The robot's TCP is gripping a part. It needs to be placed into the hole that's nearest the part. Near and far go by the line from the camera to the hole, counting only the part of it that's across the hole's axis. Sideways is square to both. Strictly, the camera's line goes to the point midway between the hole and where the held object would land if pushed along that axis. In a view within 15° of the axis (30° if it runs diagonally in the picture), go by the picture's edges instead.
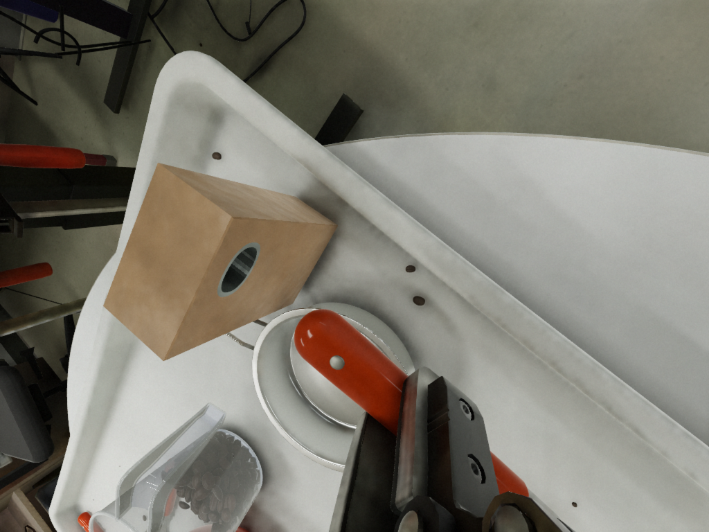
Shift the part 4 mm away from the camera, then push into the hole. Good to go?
No. Swing the part's tail end 3° up in the image and 11° toward the camera, pivoting on its leading end. Then make that move, and push it straight in.
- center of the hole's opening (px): [239, 270]
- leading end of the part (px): [301, 319]
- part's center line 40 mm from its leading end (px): [397, 402]
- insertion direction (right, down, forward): [-0.81, -0.56, 0.20]
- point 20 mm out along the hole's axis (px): [282, 303]
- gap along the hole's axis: 29 mm
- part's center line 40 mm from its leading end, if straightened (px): [407, 401]
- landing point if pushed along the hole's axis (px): [234, 267]
